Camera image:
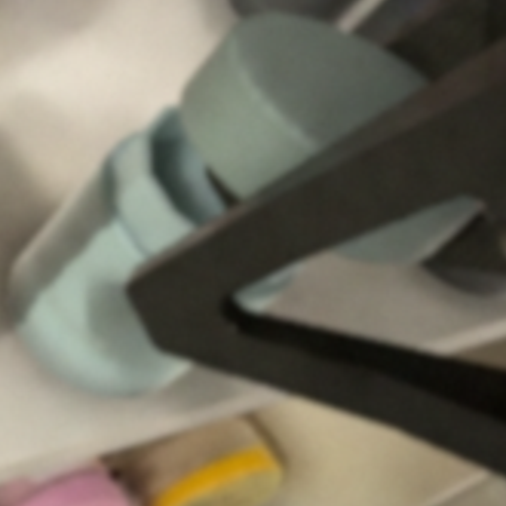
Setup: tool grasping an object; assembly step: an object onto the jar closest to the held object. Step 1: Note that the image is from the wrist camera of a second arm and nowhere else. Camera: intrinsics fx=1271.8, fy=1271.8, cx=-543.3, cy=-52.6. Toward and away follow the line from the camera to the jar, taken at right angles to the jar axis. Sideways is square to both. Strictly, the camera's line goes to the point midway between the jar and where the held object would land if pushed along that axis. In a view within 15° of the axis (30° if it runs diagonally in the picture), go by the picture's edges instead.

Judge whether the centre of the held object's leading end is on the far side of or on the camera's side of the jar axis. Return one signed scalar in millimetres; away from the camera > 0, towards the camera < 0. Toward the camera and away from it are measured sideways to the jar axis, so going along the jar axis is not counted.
-20.8
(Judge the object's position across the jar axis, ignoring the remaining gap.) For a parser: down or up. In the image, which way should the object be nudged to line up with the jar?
up
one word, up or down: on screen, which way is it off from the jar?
down
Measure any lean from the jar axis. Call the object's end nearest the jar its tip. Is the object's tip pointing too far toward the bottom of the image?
Yes
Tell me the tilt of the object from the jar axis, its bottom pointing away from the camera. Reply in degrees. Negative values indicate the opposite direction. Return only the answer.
-16
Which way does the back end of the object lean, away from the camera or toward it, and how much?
Away from the camera, 16 degrees.
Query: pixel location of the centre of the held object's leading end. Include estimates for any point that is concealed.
[299, 165]
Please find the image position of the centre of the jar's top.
[235, 177]
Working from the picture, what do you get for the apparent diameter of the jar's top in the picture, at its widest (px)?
211 px
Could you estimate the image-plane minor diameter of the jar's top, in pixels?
135 px
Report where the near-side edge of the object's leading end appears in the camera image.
[250, 211]
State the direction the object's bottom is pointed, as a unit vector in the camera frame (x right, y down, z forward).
[-0.23, 0.76, 0.61]
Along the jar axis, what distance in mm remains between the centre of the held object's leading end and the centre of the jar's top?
34.3 mm
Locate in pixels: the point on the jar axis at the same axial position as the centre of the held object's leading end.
[333, 80]
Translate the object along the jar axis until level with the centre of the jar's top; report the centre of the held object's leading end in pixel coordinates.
[200, 256]
